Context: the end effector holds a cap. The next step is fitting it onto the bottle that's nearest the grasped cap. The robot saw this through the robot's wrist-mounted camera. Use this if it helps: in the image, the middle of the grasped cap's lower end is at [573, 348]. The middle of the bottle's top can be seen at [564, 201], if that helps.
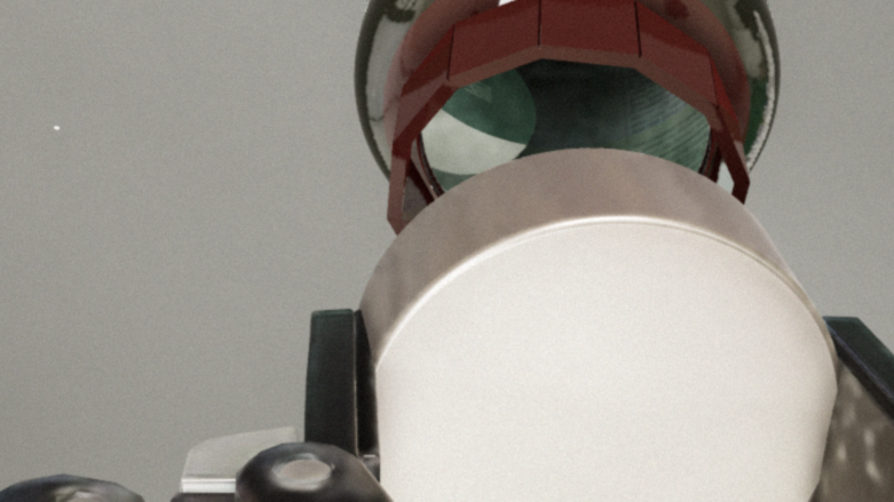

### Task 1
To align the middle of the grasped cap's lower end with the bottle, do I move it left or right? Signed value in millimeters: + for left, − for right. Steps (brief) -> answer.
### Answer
Leading end at [573, 348], bottle at [564, 201]
Gap along the axis ≈ 22.4 mm
Pushed straight on, it lands at [571, 237]
Its miss has a component of 7.1 px right
Scale that way ≈ 7.47 px/mm
Offset = 7.1 / 7.47 = 1.0 mm
Final answer: 1.0

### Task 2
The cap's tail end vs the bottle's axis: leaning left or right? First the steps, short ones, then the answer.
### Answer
Leading end at [573, 348]
10 mm back along its center line: [587, 395]
If it were straight, that would be at [574, 406]
The difference has a component of 13.3 px right
At about 8.65 px/mm, that's 13.3 / 8.65 = 1.5 mm
Its tail end leans asin(1.5 / 10) = 9° that way, so its leading end points left
Final answer: right

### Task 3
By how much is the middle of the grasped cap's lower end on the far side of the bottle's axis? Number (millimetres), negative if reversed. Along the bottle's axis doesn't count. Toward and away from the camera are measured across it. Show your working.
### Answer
Leading end at [573, 348], bottle at [564, 201]
Gap along the axis ≈ 22.4 mm
Pushed straight on, it lands at [571, 237]
Its miss has a component of 36.4 px to the far side
Scale that way ≈ 5.91 px/mm
Offset = 36.4 / 5.91 = 6.2 mm
Final answer: 6.2

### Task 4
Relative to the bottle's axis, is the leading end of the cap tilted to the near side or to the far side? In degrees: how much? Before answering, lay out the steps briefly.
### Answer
Leading end at [573, 348]
10 mm back along its center line: [587, 395]
If it were straight, that would be at [574, 406]
The difference has a component of 10.1 px to the near side
At about 6.19 px/mm, that's 10.1 / 6.19 = 1.6 mm
Its tail end leans asin(1.6 / 10) = 9° that way, so its leading end points to the far side
Final answer: far side, 9 deg
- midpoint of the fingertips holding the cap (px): [571, 380]
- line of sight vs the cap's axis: 34 deg
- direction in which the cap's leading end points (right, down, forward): [-0.04, -0.42, 0.90]
